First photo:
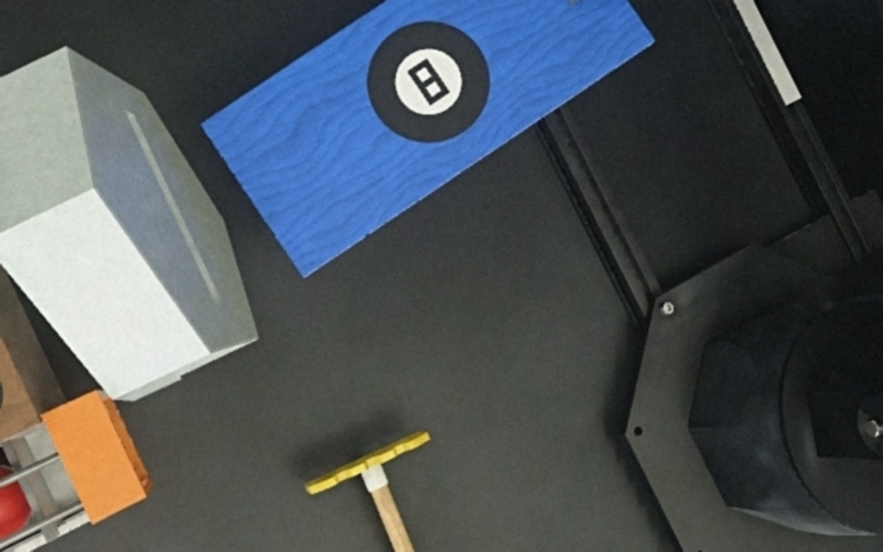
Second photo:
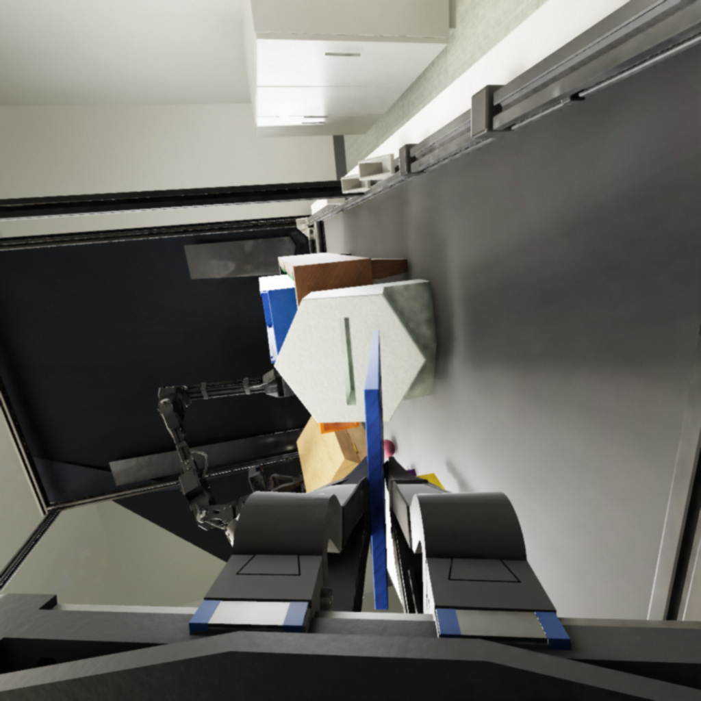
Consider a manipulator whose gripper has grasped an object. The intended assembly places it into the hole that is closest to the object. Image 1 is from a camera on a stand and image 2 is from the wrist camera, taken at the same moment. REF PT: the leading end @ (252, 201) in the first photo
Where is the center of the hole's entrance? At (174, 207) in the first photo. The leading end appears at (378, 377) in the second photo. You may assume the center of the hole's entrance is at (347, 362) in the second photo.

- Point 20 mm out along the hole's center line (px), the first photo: (217, 187)
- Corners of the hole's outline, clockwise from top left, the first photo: (124, 109), (133, 114), (222, 302), (215, 303)
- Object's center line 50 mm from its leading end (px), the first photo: (343, 140)
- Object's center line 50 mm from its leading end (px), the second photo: (378, 393)
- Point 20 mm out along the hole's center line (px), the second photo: (345, 370)
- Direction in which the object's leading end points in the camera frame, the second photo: [0.08, -0.16, 0.98]
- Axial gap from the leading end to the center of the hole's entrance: 25.3 mm
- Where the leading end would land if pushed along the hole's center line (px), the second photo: (379, 367)
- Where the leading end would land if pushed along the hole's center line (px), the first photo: (202, 225)

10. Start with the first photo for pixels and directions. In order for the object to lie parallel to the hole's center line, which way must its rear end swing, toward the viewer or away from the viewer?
Toward

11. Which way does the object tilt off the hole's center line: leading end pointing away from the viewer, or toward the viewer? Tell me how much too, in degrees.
Toward, 4°

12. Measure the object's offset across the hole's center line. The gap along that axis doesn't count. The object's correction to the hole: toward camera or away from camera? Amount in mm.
Toward camera, 27.7 mm.

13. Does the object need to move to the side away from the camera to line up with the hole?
No

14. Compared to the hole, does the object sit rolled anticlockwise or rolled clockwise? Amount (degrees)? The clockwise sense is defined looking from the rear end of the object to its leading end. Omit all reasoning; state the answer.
Clockwise, 1°

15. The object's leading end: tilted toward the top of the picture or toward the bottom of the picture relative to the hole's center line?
Down

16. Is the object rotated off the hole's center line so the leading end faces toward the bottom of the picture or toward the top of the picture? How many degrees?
Down, 8°
